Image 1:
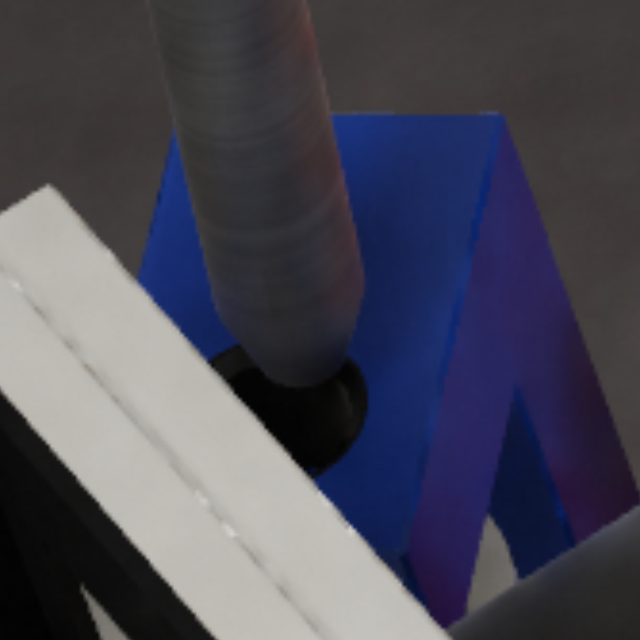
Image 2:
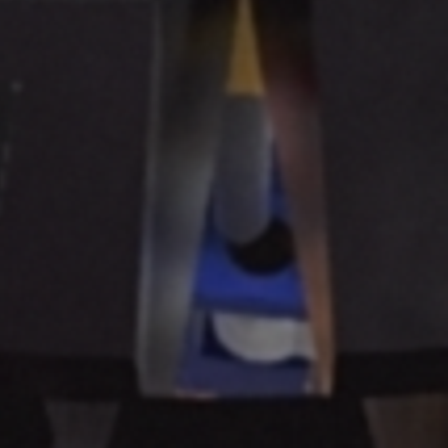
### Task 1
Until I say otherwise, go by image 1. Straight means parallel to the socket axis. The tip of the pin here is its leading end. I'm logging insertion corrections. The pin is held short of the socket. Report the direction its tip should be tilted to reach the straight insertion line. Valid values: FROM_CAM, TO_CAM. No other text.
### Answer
TO_CAM
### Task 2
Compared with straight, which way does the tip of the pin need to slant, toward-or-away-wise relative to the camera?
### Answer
Toward the camera
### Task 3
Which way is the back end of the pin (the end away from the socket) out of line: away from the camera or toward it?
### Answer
Toward it
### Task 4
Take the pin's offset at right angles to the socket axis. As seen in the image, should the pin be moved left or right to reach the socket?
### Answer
Left
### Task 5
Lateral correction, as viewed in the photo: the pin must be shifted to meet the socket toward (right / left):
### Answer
Left
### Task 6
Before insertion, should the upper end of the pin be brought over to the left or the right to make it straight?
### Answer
left
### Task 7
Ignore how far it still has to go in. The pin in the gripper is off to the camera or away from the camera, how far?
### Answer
Away from the camera, 2 mm.
